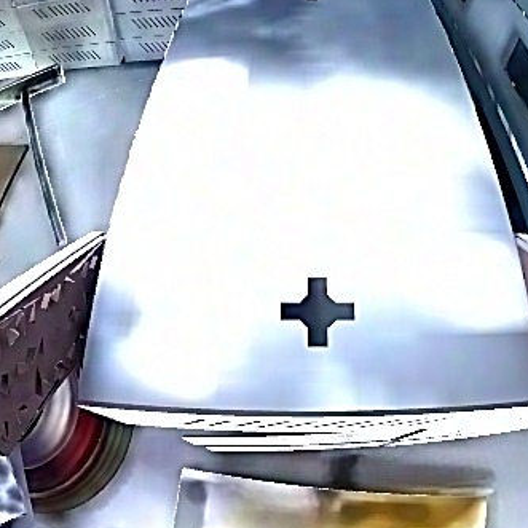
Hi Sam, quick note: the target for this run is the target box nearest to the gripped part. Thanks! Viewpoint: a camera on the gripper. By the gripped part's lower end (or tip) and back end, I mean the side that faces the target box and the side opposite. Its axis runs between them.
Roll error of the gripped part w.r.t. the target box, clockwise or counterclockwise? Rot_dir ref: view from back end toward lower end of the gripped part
clockwise

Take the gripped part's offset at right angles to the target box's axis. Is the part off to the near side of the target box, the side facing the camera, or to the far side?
near

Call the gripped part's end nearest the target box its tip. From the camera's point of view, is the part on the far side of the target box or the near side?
The near side

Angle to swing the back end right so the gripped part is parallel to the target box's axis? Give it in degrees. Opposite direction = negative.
5

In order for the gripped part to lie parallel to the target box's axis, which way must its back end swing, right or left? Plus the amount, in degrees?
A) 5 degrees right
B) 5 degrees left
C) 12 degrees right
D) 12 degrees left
A

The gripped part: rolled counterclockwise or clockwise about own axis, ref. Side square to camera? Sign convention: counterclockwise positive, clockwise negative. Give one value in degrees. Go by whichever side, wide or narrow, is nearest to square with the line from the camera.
1

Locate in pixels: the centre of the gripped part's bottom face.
(310,160)

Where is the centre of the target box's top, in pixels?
(297,236)

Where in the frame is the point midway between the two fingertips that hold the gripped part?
(311,272)

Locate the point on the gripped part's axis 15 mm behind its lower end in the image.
(310,126)

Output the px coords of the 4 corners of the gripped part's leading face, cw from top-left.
(205,31), (411,32), (493,423), (126,423)

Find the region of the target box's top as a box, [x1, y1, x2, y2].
[180, 108, 432, 438]

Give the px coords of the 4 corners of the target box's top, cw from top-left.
(202,108), (374,112), (432,425), (180,438)

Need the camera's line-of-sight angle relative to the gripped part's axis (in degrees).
42

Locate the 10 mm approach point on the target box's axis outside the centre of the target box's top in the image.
(299,223)

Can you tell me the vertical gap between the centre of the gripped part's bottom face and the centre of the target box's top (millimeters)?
52.9

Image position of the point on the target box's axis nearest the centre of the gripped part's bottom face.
(310,149)
